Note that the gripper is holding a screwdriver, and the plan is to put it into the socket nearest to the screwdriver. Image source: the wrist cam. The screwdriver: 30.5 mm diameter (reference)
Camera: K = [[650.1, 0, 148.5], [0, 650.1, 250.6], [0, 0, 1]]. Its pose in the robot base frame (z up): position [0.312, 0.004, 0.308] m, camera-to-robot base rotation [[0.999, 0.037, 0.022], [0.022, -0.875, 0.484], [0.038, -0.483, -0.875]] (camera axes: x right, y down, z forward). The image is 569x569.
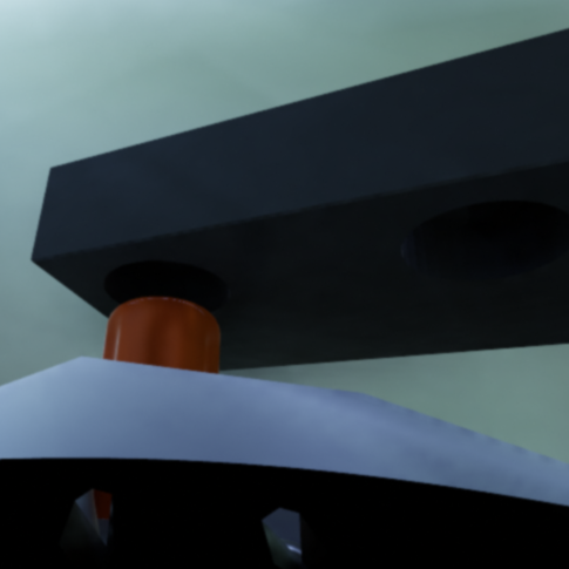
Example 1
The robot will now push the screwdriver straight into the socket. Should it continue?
Yes. It's lined up and straight, so slide it straight in.

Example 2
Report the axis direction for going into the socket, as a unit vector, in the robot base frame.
[0.08, 1.00, 0.00]

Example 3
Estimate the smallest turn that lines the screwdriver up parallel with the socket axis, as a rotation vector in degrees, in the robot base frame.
[0, 0, -1]

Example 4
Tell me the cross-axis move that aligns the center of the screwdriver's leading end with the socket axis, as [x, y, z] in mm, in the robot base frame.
[-0.1, 0.0, 0.5]
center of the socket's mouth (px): (166, 291)
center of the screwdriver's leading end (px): (164, 314)
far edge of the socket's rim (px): (164, 316)
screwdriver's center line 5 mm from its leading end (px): (163, 331)
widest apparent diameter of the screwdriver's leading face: 101 px
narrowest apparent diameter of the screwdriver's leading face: 41 px
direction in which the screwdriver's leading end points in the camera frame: [0.09, -0.87, 0.49]
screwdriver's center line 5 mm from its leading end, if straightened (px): (162, 331)
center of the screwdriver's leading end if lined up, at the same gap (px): (164, 314)
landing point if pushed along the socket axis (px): (166, 291)
